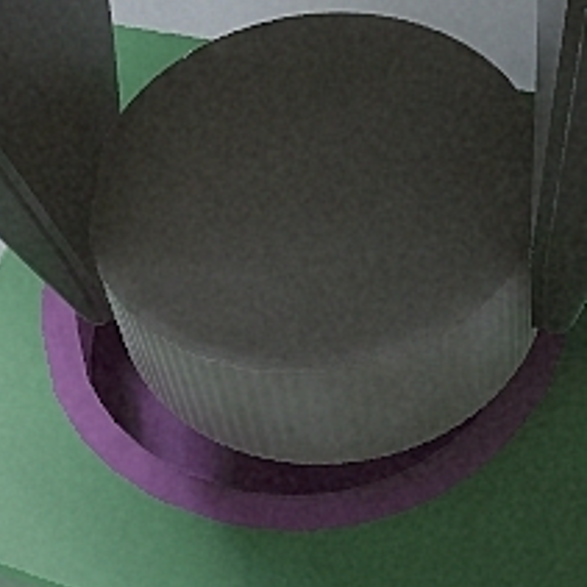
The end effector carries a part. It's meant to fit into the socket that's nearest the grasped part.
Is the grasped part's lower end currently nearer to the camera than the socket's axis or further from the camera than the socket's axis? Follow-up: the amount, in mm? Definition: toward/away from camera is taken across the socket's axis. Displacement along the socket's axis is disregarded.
0.6 mm nearer

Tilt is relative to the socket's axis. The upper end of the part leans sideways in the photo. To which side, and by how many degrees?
Left, 5°

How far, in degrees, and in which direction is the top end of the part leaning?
5° to the left
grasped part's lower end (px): (331, 294)
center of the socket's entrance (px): (290, 299)
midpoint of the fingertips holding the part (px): (303, 266)
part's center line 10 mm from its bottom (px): (321, 235)
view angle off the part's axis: 31°
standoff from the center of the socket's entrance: 1.7 mm
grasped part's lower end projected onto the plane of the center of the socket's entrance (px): (331, 303)
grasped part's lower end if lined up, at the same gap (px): (290, 290)
